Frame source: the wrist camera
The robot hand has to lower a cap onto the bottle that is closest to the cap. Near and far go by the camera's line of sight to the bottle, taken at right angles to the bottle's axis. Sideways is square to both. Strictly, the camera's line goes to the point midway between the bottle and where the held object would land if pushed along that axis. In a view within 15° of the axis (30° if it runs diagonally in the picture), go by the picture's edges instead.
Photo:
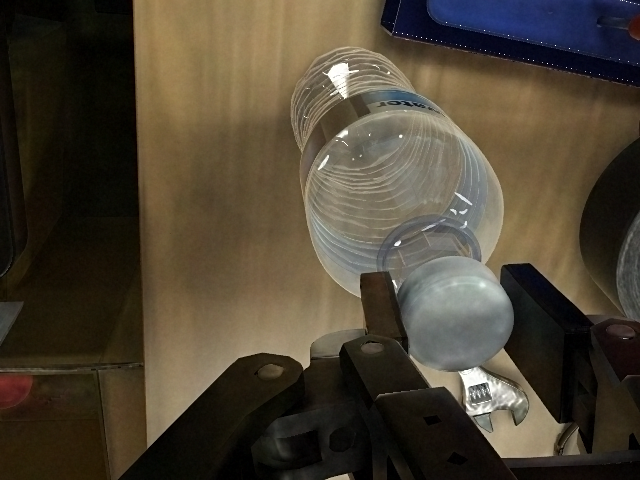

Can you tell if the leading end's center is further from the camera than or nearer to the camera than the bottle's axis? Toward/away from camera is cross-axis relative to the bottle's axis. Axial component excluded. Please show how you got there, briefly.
Leading end at (447,303), bottle at (437,279)
Gap along the axis ≈ 16.0 mm
Pushed straight on, it lands at (433,272)
Its miss has a component of 8.8 px nearer to the camera
Scale that way ≈ 3.22 px/mm
Offset = 8.8 / 3.22 = 2.7 mm
Final answer: Nearer
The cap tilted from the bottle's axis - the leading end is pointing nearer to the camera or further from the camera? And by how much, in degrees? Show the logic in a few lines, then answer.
If it were straight, the cap would be seen about 34° from end-on
It's seen about 36° from end-on
Its rear end leans 36 - 34 = 2° further from the camera, so its leading end points nearer to the camera
Final answer: Nearer, 2 deg
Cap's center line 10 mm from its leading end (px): (457,327)
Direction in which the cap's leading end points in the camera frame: [-0.05, -0.48, 0.88]
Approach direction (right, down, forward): [-0.07, -0.44, 0.90]
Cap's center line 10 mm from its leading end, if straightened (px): (458,326)
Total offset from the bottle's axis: 2.7 mm
